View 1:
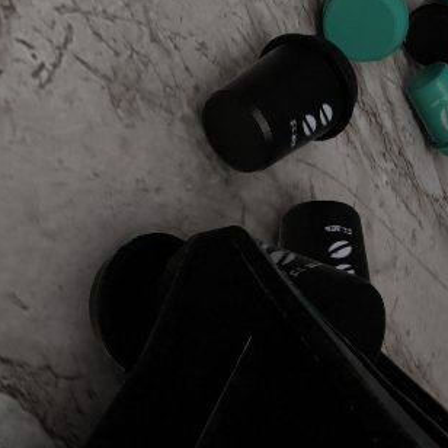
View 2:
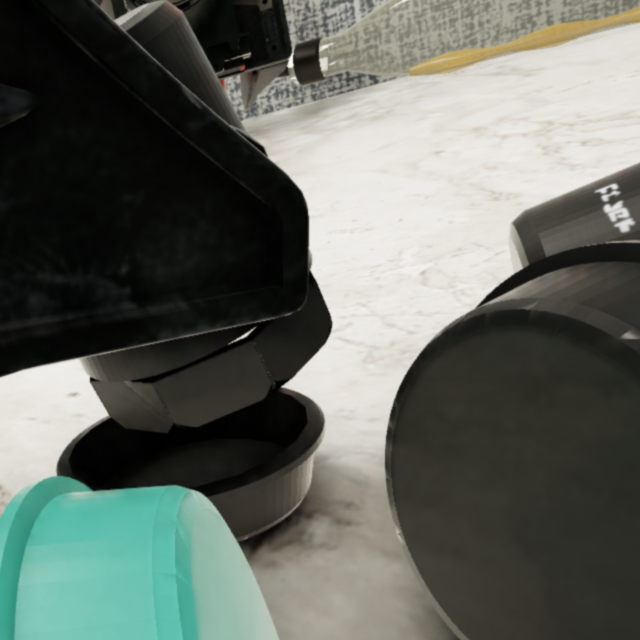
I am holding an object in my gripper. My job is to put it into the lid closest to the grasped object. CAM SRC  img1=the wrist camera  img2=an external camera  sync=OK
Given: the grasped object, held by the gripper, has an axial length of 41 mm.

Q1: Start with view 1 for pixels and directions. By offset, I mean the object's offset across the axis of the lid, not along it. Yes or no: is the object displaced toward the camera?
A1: No
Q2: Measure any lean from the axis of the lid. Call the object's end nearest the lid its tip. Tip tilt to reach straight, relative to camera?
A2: 4° toward the camera.
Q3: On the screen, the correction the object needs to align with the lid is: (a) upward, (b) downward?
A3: (b) downward
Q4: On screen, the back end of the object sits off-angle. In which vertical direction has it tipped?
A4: Down
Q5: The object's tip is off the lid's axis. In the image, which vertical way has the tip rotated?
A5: Up
